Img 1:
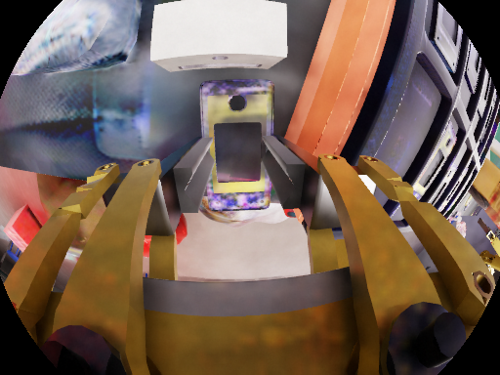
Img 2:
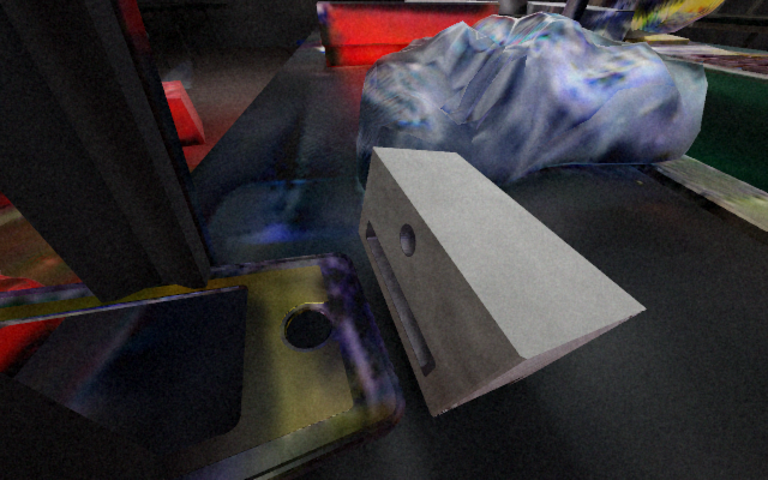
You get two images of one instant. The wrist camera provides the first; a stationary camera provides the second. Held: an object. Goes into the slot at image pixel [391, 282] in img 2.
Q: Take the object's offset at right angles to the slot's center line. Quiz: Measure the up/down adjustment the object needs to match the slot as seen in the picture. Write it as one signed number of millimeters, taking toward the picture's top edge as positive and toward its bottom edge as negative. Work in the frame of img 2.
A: +9 mm

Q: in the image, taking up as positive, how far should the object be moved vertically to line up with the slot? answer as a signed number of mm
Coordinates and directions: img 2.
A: +9 mm

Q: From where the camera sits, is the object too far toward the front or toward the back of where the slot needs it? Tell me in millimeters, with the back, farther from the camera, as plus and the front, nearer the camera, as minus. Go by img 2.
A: -8 mm
